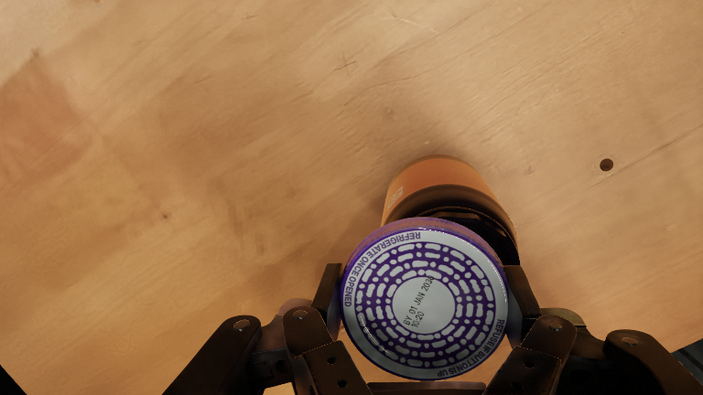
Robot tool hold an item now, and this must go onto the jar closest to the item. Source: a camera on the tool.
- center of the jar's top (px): (452, 278)
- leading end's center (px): (422, 296)
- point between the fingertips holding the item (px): (422, 276)
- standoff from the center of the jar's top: 24 mm
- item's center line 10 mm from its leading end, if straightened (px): (423, 308)
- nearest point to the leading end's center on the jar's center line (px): (457, 304)
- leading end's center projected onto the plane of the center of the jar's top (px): (421, 271)
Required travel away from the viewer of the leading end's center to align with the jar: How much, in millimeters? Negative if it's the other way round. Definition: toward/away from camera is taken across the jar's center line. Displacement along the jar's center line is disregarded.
5
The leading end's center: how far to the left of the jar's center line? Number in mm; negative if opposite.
13
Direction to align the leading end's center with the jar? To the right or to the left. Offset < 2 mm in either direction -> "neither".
right
